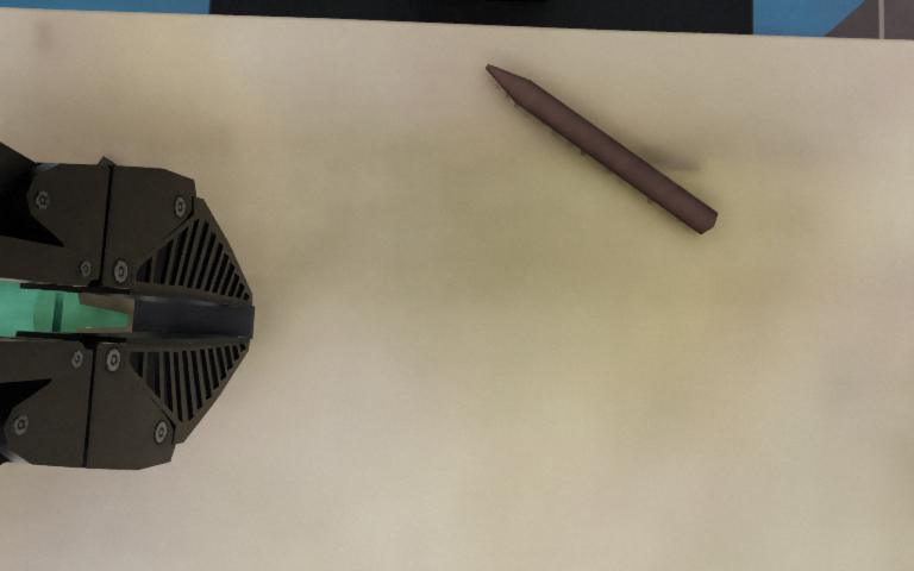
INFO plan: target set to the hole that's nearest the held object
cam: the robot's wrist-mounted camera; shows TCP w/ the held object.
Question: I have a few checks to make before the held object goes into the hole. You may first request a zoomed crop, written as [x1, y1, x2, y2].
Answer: [0, 150, 300, 450]
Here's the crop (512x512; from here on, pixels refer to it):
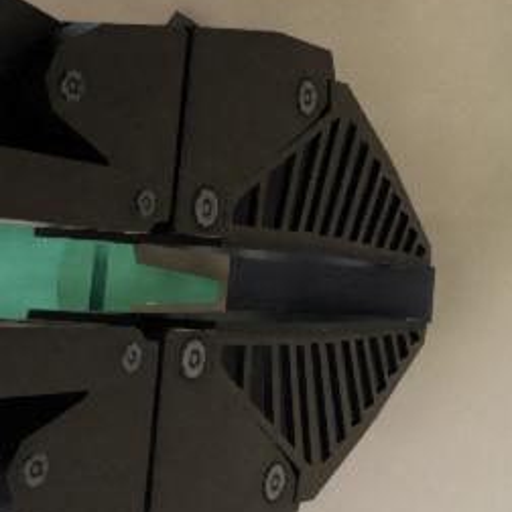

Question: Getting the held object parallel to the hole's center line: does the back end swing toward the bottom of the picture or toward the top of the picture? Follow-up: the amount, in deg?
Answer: 0°

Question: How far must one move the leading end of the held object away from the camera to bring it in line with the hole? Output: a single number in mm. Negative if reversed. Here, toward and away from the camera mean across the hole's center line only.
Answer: 0.5

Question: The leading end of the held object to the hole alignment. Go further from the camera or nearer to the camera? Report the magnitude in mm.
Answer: Further, 0.5 mm

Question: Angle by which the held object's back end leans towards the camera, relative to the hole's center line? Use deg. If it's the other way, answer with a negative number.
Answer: 6

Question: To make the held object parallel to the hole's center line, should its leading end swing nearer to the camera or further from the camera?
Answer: Nearer
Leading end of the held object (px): (229, 283)
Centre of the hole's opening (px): (98, 280)
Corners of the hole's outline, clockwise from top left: (95, 243), (109, 245), (102, 316), (87, 315)
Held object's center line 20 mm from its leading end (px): (335, 289)
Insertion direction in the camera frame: [-1.00, -0.05, 0.01]
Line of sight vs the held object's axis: 59°
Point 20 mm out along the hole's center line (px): (209, 285)
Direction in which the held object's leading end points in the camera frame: [-0.99, -0.05, 0.11]
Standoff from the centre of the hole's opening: 23.7 mm
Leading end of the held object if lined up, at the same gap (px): (230, 286)
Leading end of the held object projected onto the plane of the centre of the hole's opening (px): (97, 276)
